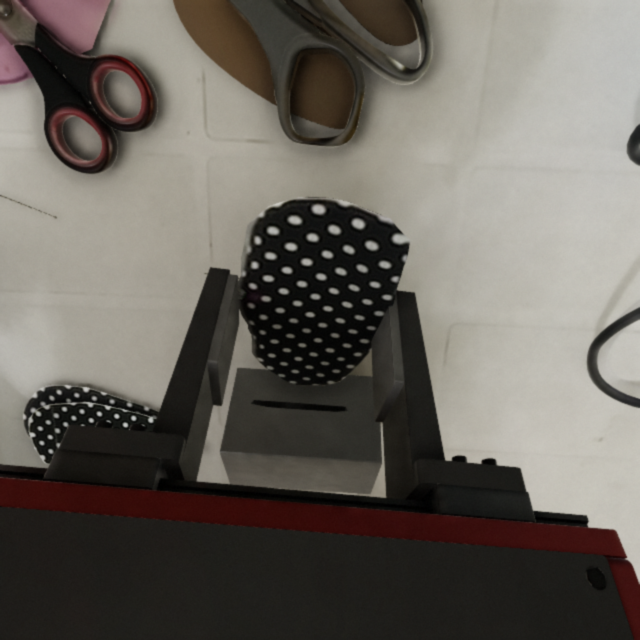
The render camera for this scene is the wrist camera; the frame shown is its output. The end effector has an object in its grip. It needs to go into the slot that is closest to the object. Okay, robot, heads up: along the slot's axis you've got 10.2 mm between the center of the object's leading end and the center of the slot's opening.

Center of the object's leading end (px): [302, 384]
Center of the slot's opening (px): [299, 406]
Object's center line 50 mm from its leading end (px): [311, 328]
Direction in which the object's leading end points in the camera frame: [-0.11, 0.55, 0.83]
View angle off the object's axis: 25°
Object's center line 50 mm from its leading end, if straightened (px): [303, 315]
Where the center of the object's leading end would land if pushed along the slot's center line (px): [302, 395]
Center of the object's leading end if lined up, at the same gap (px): [299, 395]
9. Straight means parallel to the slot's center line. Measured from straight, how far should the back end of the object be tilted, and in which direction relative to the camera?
7°, away from the camera
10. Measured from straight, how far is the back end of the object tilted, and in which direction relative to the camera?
7°, toward the camera
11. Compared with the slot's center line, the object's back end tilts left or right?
Right
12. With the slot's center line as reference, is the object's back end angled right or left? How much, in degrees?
Right, 4°
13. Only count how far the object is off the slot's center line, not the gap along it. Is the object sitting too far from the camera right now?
Yes
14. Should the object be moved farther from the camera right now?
No
